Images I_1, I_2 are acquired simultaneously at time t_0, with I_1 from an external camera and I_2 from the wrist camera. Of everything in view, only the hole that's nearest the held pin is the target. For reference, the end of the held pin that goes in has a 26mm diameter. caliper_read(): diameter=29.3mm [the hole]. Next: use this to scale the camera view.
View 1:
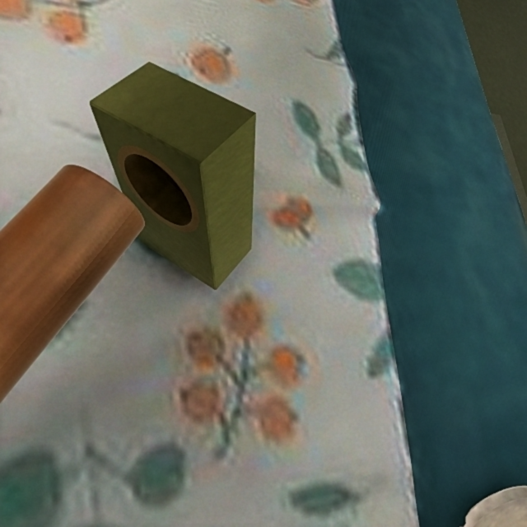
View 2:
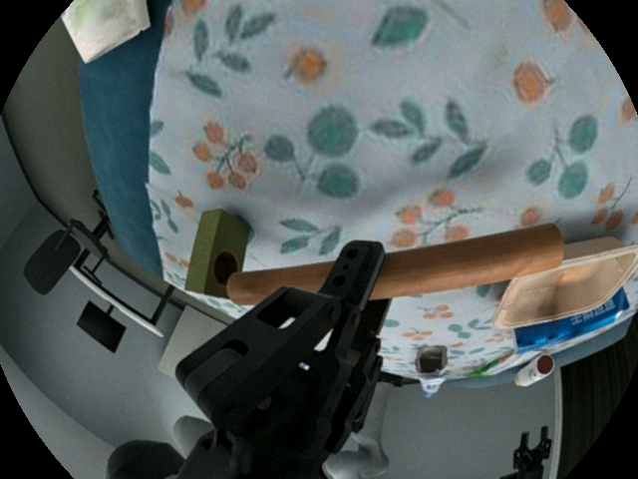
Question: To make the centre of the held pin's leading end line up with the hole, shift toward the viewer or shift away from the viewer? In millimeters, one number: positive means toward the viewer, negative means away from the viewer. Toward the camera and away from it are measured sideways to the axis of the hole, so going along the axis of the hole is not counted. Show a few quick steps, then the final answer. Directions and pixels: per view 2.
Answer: View 2: leading end at (237, 288), hole at (226, 268)
View 1: leading end at (108, 195), hole at (157, 191)
Let g be the gap along the axis, d the offset away from view 2's camera, and s the offset downward in view 2
s ≈ 15.7 mm
In view 2 it looks 9.1 mm out along the axis: 0.71 g + 0.7 d - 0.04 s = 9.1
In view 1 it looks -8.0 mm across the axis (down is positive): -0.69 d - 0.72 s = -8.0
Solving: g = 18.4 mm, d = -4.8 mm
=> -4.8
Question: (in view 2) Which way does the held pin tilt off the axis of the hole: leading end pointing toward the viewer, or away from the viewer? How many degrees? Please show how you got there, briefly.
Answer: If it were straight, the held pin would be seen about 48° from end-on
It's seen about 43° from end-on
Its rear end leans 48 - 43 = 5° toward the viewer, so its leading end points away from the viewer
=> 5° away
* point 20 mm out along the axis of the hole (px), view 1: (114, 230)
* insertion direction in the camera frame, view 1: [0.56, -0.69, 0.46]
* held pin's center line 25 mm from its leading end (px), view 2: (260, 287)
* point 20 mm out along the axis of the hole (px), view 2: (243, 269)
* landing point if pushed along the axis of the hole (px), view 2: (221, 286)
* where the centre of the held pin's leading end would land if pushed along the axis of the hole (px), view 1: (153, 158)
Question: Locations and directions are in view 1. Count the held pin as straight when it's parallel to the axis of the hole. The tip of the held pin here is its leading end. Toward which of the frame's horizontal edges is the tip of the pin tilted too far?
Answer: Toward the top edge
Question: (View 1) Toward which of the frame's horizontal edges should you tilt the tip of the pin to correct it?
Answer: Toward the bottom edge
